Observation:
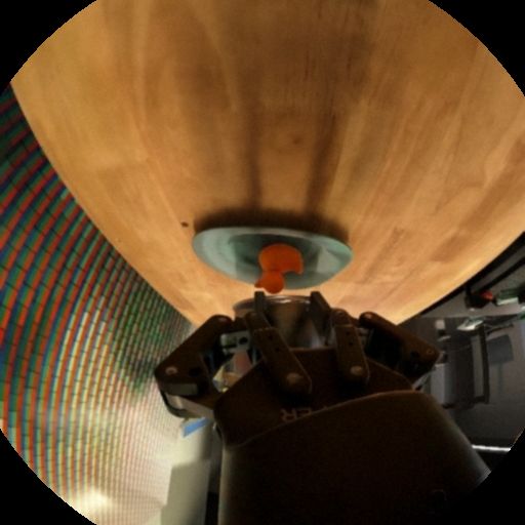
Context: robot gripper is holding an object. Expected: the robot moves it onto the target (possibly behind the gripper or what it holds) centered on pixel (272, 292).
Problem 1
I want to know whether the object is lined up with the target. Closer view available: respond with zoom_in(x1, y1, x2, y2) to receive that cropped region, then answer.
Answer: zoom_in(200, 260, 330, 390)
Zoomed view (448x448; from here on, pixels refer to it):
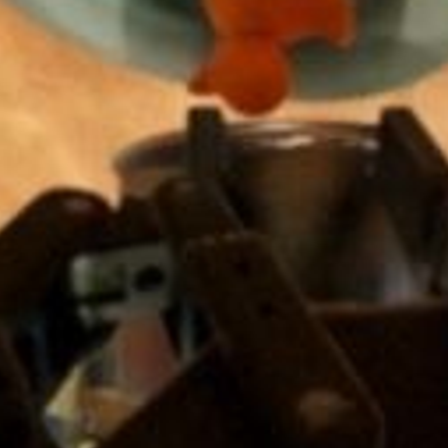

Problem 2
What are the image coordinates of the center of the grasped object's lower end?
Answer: [271, 164]

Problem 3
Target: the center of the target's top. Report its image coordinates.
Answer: [250, 110]

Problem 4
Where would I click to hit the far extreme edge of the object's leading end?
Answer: [264, 196]

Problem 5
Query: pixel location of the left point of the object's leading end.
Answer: [111, 167]

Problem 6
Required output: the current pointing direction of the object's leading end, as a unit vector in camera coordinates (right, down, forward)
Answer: [-0.01, -0.90, 0.43]

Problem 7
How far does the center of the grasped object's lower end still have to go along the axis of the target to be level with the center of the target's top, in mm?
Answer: 13.2 mm

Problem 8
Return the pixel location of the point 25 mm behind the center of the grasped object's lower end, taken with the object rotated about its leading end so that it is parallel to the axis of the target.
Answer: [263, 245]

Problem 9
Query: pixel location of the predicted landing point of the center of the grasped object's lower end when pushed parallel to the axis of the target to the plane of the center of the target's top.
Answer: [274, 124]

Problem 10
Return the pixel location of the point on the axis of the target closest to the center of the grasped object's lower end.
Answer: [246, 152]

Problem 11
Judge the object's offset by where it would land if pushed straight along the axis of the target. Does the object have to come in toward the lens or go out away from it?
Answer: in

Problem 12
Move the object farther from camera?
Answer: No

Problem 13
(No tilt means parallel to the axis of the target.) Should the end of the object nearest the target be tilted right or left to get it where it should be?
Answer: right

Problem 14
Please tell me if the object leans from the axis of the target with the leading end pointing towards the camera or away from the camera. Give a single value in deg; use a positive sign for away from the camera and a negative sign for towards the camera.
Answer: -5

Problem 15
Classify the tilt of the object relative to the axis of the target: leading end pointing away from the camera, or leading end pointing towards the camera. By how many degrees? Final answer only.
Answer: Towards, 5 deg
